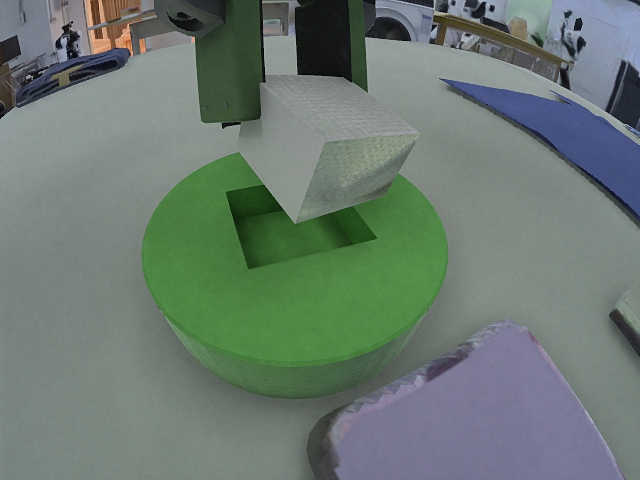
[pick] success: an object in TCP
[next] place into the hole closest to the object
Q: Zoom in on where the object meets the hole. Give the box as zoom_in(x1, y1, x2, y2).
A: zoom_in(190, 60, 490, 360)
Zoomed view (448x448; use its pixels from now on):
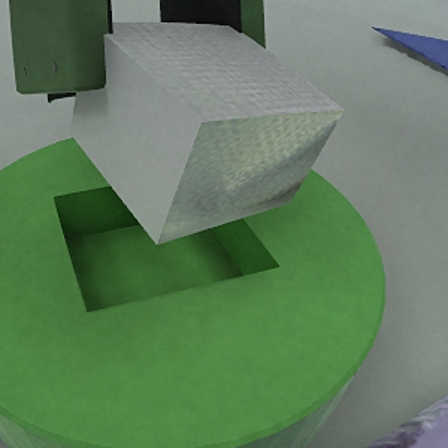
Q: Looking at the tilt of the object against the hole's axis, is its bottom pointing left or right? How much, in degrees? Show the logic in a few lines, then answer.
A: Bottom at (182, 166)
20 mm back along its center line: (220, 65)
If it were straight, that would be at (187, 55)
The difference has a component of 33.1 px right
At about 6.76 px/mm, that's 33.1 / 6.76 = 4.9 mm
Its top leans asin(4.9 / 20) = 14° that way, so its bottom points left
So: Left, 14°
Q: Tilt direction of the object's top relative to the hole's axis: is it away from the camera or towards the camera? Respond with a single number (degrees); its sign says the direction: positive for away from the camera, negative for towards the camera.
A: -6
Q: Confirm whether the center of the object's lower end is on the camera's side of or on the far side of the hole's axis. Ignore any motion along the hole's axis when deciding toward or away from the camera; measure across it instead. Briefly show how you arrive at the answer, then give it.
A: Bottom at (182, 166), hole at (156, 227)
Gap along the axis ≈ 13.3 mm
Pushed straight in, it lands at (179, 226)
Its miss has a component of 2.2 px away from the camera
Scale that way ≈ 3.33 px/mm
Offset = 2.2 / 3.33 = 0.7 mm
So: Far side
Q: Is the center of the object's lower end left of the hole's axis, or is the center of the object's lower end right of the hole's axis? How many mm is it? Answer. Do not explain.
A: Right, 4.5 mm
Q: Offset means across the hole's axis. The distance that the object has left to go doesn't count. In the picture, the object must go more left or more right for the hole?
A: More left
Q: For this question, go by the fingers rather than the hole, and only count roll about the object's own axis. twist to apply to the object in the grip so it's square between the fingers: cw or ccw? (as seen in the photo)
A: ccw
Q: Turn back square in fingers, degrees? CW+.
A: -3°
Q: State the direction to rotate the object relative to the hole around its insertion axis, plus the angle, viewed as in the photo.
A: clockwise, 16°
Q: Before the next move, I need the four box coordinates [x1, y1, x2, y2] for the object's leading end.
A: [70, 114, 289, 247]
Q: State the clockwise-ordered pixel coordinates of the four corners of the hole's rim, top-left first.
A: (54, 196), (209, 169), (279, 267), (79, 314)
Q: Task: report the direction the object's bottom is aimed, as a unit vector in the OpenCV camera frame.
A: [-0.30, 0.61, 0.74]
